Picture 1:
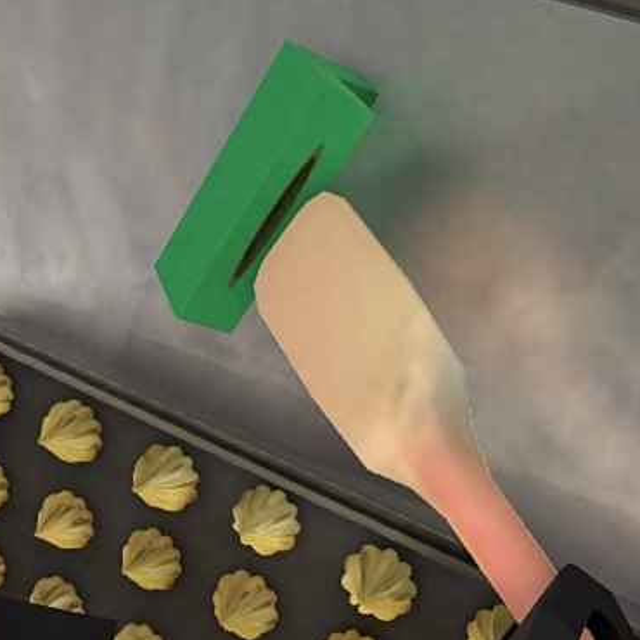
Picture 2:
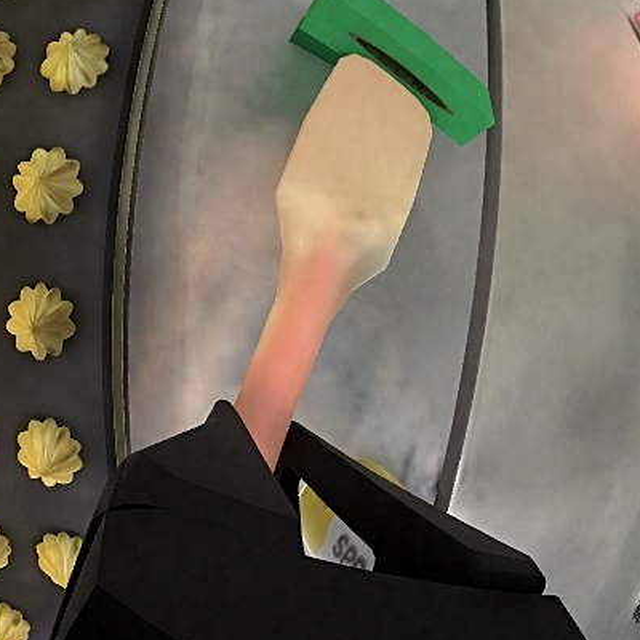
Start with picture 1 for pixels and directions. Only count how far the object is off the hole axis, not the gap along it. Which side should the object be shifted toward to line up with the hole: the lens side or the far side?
the lens side
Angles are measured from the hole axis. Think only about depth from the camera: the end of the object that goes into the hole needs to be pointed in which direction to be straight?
Away from the camera
